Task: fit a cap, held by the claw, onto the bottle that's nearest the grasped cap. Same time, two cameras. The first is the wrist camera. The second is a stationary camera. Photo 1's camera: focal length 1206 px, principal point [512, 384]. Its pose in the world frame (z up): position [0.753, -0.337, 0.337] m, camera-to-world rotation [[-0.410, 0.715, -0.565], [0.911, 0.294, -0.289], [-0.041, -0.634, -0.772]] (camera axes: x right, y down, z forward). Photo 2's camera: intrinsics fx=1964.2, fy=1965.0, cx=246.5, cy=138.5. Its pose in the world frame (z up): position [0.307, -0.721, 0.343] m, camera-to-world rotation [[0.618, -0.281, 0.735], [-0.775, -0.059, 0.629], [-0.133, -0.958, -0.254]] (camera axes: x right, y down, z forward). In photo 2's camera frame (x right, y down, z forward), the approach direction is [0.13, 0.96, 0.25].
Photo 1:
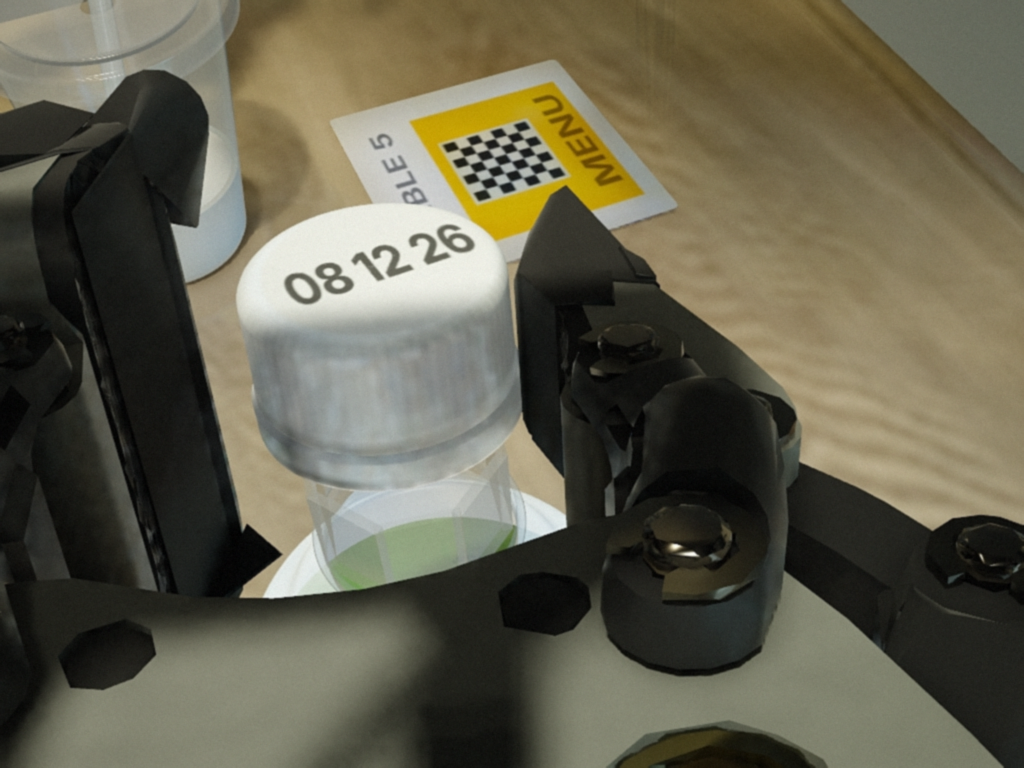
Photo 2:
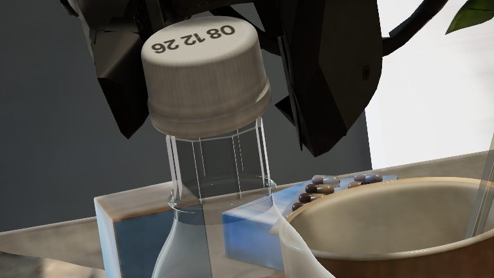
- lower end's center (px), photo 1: [393, 409]
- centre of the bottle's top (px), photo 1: [401, 443]
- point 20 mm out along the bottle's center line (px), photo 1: [380, 336]
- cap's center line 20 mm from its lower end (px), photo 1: [371, 273]
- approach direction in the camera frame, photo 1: [0.04, 0.63, 0.77]
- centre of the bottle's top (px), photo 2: [214, 127]
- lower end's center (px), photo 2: [211, 111]
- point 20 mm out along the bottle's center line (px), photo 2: [203, 53]
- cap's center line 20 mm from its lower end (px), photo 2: [198, 41]
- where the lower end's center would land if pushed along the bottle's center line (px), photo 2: [214, 128]
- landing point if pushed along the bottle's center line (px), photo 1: [397, 433]
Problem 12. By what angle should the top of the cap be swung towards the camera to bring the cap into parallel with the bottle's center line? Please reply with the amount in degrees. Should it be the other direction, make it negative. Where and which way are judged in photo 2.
-11
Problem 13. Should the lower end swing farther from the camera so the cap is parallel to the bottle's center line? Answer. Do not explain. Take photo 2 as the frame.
no
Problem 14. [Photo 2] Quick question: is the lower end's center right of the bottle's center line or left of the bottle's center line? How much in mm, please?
0.0 mm
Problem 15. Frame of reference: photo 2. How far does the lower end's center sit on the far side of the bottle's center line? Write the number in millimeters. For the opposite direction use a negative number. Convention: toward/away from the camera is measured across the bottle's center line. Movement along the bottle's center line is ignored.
-1.7
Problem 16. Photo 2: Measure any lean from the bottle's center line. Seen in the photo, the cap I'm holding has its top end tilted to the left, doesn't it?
Yes
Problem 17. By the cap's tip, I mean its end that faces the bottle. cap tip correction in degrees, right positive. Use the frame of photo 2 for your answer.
-2
